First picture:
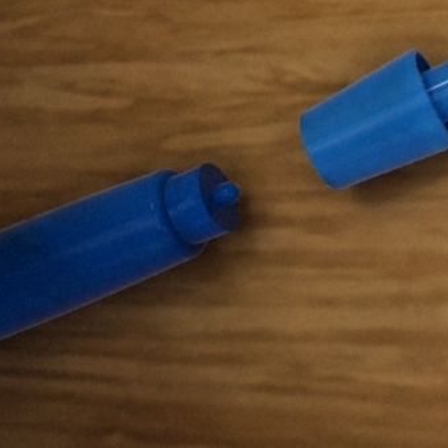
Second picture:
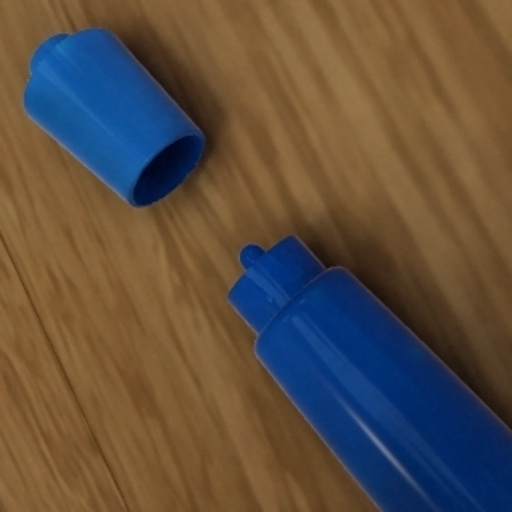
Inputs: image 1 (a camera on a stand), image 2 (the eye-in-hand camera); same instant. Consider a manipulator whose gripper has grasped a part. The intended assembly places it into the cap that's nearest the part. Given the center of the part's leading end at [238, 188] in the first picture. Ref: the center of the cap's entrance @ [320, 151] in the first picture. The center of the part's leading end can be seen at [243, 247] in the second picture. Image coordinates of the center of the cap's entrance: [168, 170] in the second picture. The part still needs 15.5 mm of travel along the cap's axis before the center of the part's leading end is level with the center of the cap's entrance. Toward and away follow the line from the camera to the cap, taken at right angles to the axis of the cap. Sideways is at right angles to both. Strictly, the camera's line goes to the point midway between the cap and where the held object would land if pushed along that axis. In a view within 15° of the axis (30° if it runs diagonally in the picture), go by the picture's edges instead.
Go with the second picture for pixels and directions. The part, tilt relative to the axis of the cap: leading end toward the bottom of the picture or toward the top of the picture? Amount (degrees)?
3° up
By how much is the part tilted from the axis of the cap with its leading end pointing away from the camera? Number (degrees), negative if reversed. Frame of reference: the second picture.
-2
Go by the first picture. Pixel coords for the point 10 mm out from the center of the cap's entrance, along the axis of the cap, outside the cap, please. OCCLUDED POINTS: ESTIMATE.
[268, 176]
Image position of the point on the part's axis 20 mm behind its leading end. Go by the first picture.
[135, 230]
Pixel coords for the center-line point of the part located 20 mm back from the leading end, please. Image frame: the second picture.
[349, 364]
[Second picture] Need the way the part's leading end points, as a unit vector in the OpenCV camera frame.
[-0.66, -0.67, 0.33]
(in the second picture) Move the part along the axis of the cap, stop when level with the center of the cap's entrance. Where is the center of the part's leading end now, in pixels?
[166, 171]
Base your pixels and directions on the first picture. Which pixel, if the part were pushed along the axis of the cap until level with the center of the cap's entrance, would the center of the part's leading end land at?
[319, 150]
